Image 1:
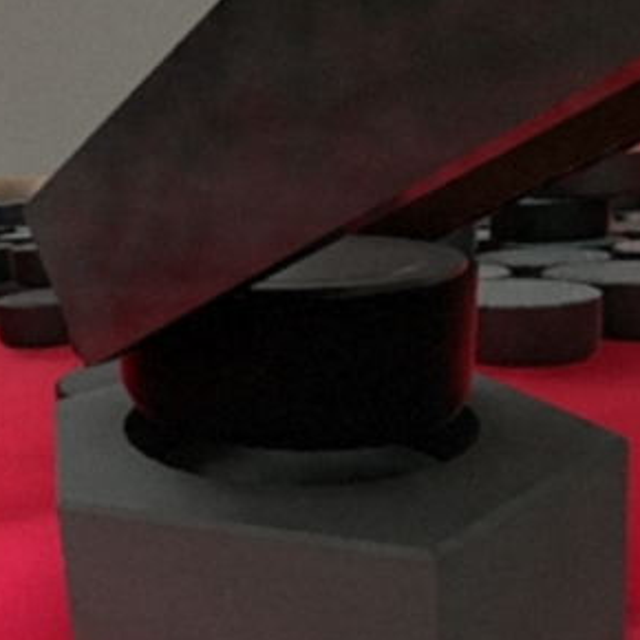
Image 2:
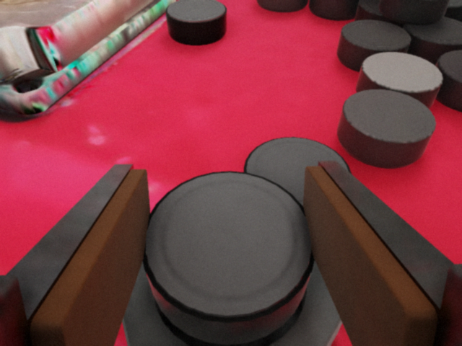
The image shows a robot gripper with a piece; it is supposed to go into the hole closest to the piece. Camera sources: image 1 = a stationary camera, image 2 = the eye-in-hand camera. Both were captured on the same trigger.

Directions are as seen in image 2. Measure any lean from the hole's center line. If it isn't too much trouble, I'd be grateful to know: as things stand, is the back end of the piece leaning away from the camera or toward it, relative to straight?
Toward
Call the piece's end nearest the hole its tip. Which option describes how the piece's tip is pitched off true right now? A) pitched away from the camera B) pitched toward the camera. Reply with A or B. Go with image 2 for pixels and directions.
A
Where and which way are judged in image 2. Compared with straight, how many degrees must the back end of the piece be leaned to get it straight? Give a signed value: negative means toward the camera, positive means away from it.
+3.6°
